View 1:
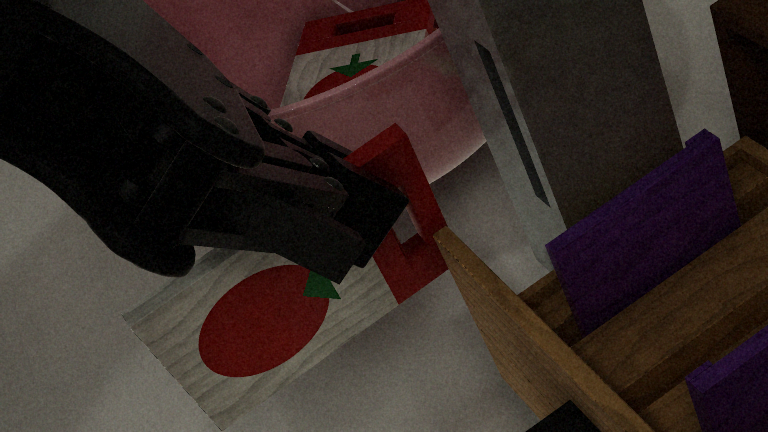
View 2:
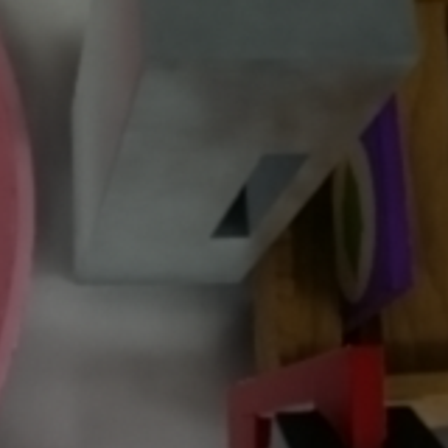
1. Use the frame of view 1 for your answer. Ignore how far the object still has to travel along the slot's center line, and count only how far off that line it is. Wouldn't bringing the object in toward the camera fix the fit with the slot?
No

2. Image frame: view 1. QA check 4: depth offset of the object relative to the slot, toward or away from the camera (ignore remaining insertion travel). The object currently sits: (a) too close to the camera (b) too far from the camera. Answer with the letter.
a

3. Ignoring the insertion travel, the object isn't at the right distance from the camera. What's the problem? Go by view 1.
It's too close to the camera.

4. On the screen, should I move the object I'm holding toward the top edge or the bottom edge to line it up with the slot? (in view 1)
top
